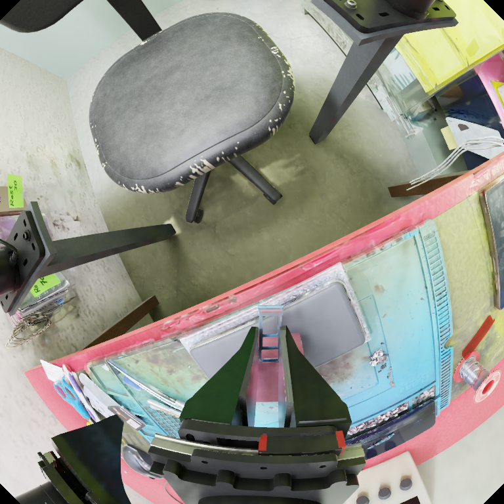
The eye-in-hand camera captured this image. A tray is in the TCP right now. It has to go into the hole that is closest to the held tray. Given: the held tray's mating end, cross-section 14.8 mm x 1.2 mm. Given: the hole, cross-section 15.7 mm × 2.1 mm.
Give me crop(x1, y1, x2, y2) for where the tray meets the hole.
crop(210, 290, 320, 400)
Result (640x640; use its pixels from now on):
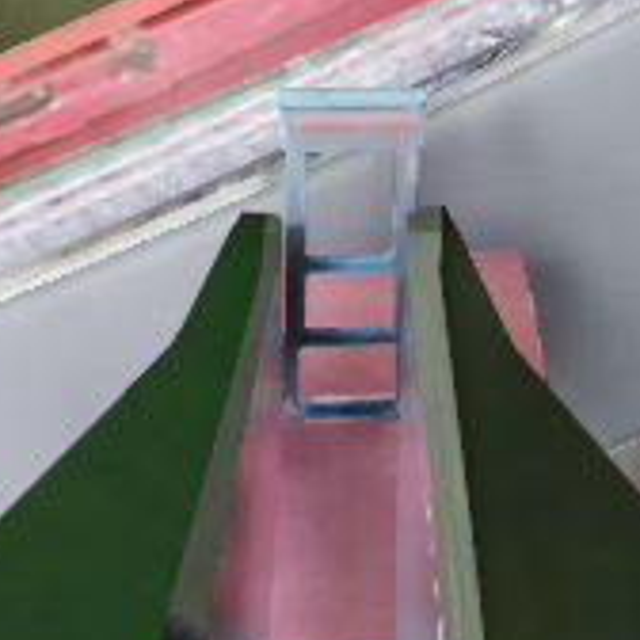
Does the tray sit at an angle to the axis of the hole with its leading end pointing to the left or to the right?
Left
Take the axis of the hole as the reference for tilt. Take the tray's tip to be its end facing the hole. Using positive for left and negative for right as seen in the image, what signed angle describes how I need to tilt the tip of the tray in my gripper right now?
-4°
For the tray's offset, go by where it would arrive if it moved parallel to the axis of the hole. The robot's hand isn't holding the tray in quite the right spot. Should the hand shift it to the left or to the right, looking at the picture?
It should shift it to the right.
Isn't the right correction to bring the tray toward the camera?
No
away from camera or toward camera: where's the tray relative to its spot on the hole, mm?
toward camera, 7.4 mm
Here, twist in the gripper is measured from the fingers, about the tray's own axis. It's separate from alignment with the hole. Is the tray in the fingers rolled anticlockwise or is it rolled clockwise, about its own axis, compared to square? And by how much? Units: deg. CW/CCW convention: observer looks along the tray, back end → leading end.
Anticlockwise, 2°
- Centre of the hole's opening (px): [360, 399]
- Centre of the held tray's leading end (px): [344, 416]
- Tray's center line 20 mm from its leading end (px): [348, 270]
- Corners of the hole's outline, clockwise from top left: [297, 396], [423, 392], [423, 401], [296, 405]
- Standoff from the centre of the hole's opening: 2.9 mm
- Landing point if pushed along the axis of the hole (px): [345, 434]
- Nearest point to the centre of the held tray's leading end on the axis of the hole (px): [359, 380]
